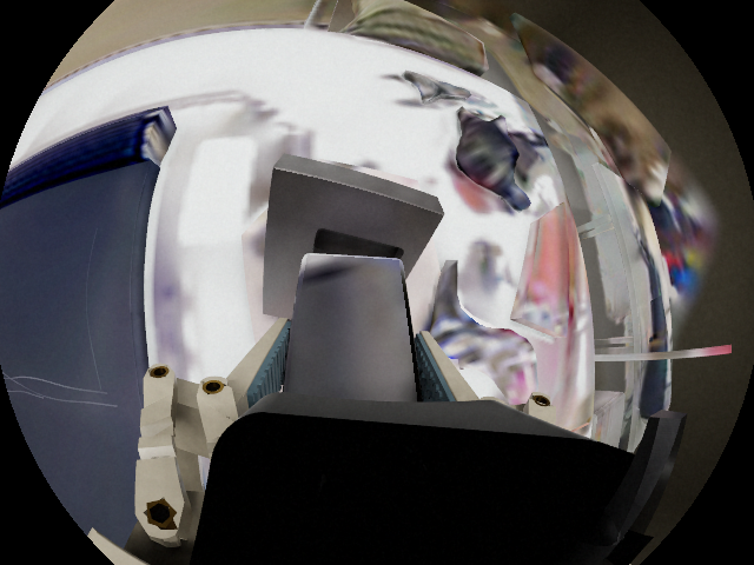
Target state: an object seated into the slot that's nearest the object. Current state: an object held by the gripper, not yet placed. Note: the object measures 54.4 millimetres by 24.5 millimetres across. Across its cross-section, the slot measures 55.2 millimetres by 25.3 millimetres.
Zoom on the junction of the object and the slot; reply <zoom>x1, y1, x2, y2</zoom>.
<zoom>170, 150, 450, 430</zoom>
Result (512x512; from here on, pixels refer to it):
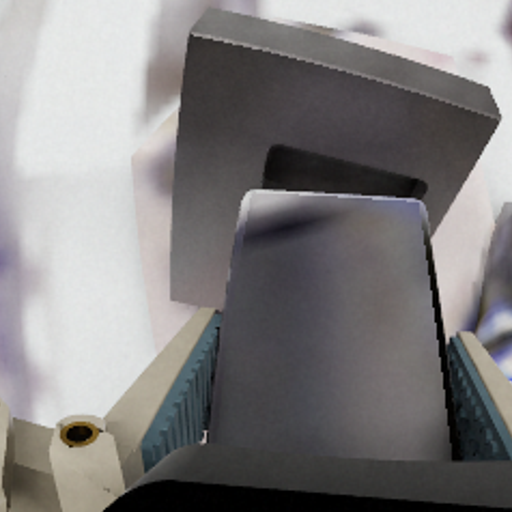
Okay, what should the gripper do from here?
Tilt the object's rear end 3 degrees towards the camera, pivoting on its leading end. Twist it 12 degrees clockwise, as seen from its rear end. Move the object 3 mm right and 4 mm away from the camera. Then push it straight in.
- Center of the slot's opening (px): (342, 190)
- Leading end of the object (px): (333, 218)
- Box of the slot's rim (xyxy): [256, 142, 431, 232]
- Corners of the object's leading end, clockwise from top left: (246, 186), (423, 196), (409, 246), (250, 238)
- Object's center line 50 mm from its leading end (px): (331, 366)
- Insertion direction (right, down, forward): [-0.03, -0.72, 0.69]
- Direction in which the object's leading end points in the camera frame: [-0.05, -0.76, 0.64]
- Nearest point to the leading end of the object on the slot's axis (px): (340, 226)
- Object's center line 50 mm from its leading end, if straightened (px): (326, 360)
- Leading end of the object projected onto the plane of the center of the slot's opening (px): (335, 182)
